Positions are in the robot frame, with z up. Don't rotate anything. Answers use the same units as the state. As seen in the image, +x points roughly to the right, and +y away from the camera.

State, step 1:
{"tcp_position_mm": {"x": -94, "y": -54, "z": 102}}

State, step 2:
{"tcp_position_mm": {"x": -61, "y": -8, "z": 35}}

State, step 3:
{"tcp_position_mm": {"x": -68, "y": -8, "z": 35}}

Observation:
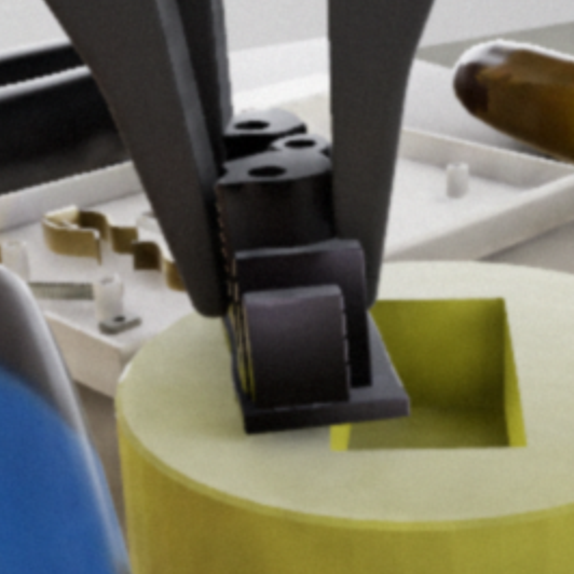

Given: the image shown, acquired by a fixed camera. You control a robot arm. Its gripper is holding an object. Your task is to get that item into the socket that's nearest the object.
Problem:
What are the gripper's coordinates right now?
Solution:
{"x": -68, "y": -8, "z": 35}
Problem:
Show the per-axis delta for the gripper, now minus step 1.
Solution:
{"x": 26, "y": 46, "z": -67}
